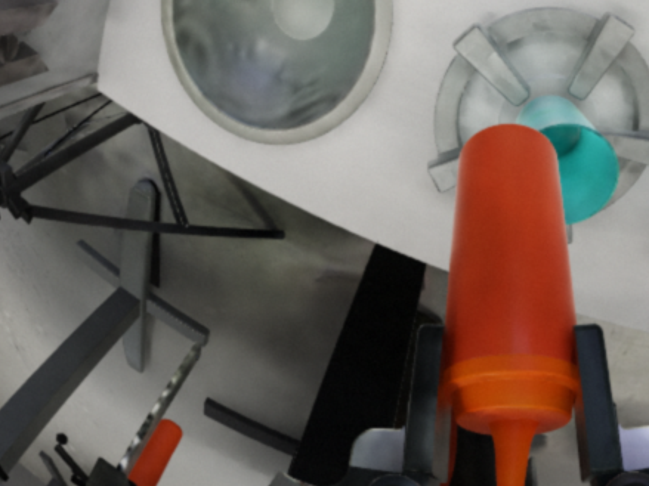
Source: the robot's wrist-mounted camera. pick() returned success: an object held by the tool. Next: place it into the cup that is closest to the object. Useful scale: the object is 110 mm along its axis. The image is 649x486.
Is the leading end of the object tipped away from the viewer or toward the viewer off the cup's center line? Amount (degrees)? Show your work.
If it were straight, the object would be seen about 22° from end-on
It's seen about 40° from end-on
Its tail end leans 40 - 22 = 18° away from the viewer, so its leading end points toward the viewer
Final answer: 18° toward
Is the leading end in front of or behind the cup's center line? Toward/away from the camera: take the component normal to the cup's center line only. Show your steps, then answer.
Leading end at x=507, y=161, cup at x=564, y=176
Gap along the axis ≈ 30.4 mm
Pushed straight in, it lands at x=506, y=133
Its miss has a component of 53.4 px toward the viewer
Scale that way ≈ 2.19 px/mm
Offset = 53.4 / 2.19 = 24.4 mm
Final answer: in front
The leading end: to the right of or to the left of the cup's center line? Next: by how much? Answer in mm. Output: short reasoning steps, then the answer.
Leading end at x=507, y=161, cup at x=564, y=176
Gap along the axis ≈ 30.4 mm
Pushed straight in, it lands at x=506, y=133
Its miss has a component of 48.4 px to the left
Scale that way ≈ 2.37 px/mm
Offset = 48.4 / 2.37 = 20.4 mm
Final answer: 20.4 mm left
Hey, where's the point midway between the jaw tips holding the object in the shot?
x=512, y=339
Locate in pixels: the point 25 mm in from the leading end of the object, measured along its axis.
x=510, y=211
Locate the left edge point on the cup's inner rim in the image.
x=512, y=187
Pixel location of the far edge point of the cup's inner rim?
x=572, y=221
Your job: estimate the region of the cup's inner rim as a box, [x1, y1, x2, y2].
[511, 126, 616, 222]
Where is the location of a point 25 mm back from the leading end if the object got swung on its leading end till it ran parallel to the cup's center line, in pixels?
x=509, y=192
